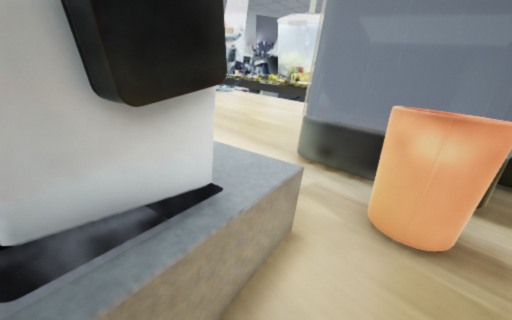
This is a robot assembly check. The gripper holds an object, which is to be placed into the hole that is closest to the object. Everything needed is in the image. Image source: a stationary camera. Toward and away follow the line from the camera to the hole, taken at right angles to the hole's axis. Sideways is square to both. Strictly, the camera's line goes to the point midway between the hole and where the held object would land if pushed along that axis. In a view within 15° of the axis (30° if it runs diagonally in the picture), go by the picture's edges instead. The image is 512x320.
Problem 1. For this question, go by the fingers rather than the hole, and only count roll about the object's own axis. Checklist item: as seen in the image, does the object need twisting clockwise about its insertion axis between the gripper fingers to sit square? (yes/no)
No
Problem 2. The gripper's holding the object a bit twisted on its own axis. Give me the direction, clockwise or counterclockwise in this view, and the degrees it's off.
Clockwise, 12.3°
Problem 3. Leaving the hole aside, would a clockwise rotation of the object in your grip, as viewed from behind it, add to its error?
Yes
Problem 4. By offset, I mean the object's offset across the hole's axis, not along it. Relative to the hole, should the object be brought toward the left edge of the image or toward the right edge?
It should be brought toward the left edge.
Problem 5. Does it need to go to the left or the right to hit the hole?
left
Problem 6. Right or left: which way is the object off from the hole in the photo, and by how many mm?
Right, 1.9 mm
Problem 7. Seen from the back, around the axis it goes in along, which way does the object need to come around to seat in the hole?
Counterclockwise
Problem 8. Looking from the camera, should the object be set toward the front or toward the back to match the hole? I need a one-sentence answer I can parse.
It should be set toward the front.
